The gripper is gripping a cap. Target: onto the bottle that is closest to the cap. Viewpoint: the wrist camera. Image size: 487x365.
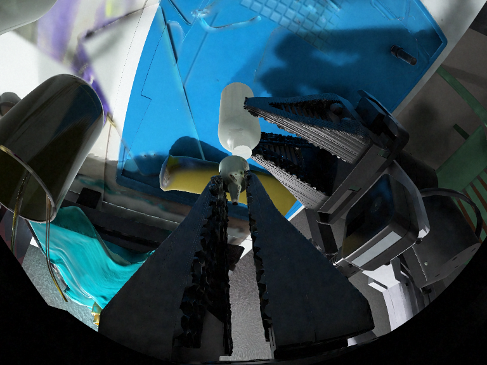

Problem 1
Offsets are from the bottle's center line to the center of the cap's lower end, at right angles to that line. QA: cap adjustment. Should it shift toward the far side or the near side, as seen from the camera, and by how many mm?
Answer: Far side, 3.7 mm
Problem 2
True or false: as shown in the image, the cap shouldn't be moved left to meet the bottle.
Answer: True
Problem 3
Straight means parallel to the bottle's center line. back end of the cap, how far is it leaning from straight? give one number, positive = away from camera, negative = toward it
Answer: -4°
